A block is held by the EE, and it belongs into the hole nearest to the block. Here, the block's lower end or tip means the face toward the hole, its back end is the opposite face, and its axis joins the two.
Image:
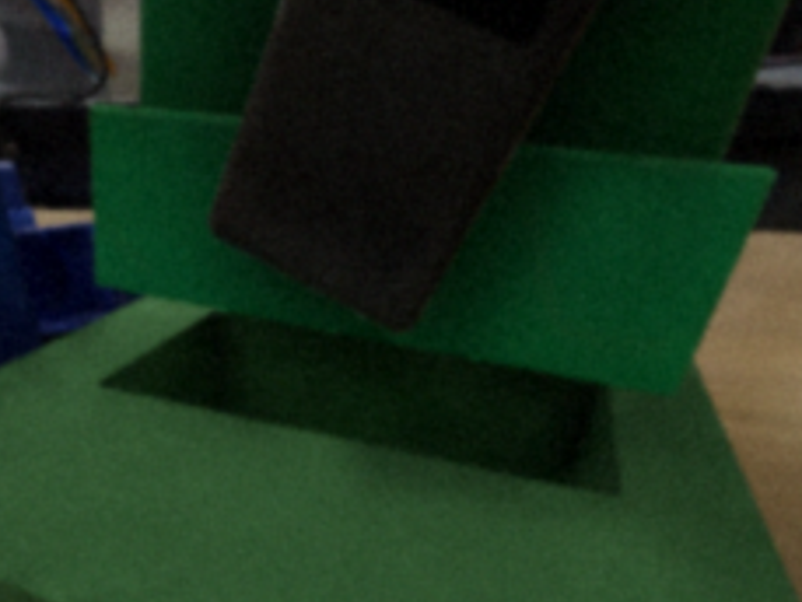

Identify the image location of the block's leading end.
(371, 310)
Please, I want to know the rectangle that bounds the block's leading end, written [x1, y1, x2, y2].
[91, 262, 678, 399]
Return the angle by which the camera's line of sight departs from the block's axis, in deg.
79
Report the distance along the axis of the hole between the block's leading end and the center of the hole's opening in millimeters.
10 mm
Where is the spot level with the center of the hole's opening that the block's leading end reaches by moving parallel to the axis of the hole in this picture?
(366, 378)
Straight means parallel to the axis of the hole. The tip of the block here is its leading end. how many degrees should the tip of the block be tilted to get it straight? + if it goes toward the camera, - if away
-8°
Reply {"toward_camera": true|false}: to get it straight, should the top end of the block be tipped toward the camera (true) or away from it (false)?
{"toward_camera": true}
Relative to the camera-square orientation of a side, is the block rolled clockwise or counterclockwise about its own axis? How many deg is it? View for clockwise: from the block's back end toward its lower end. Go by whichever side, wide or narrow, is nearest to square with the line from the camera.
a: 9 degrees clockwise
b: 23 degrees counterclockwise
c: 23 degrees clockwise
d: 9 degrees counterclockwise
a
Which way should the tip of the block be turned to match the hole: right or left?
Right
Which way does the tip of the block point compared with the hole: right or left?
Left
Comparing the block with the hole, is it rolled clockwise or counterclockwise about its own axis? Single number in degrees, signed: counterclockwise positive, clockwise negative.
5
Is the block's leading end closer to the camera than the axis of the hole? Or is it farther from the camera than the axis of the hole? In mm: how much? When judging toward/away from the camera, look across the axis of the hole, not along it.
1 mm closer
